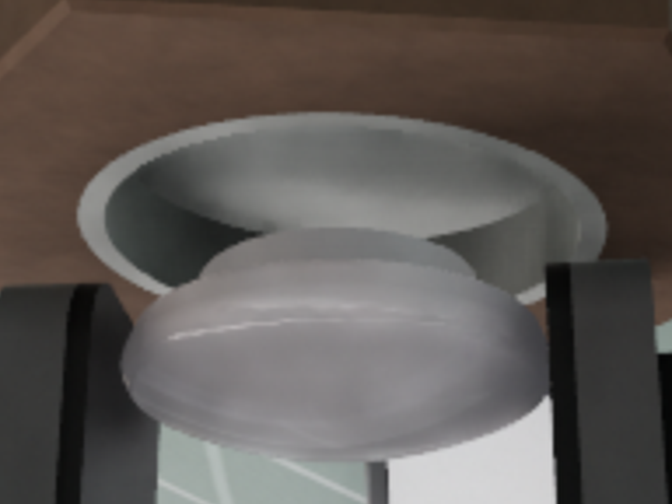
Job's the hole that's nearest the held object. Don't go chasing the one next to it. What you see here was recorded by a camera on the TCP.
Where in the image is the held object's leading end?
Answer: (338, 284)
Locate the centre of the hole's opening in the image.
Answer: (342, 235)
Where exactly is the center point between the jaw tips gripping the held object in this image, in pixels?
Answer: (334, 410)
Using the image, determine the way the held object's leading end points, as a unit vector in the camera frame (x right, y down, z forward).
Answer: [0.00, -0.93, 0.37]
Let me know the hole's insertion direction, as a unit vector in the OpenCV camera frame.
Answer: [0.03, -0.93, 0.36]
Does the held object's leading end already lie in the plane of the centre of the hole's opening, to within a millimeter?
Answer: No
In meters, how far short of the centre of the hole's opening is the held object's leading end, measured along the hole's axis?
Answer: 0.0046 m
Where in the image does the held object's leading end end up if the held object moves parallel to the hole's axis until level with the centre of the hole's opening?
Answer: (340, 223)
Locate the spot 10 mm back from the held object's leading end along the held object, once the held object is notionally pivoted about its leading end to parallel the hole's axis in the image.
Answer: (333, 420)
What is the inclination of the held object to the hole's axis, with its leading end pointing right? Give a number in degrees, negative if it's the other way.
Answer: -1.6
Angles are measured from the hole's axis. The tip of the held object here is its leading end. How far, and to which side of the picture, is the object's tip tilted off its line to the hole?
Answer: 1.6° to the left
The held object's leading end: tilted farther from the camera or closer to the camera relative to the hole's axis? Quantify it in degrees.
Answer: Farther, 0.2°
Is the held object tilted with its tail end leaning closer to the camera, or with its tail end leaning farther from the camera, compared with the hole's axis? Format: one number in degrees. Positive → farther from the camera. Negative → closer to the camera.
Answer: -0.2
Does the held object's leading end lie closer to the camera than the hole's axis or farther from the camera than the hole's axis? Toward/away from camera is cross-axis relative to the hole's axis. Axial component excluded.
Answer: Closer
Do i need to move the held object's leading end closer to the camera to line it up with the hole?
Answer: No
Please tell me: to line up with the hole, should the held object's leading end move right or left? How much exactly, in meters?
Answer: Right, 0.0002 m
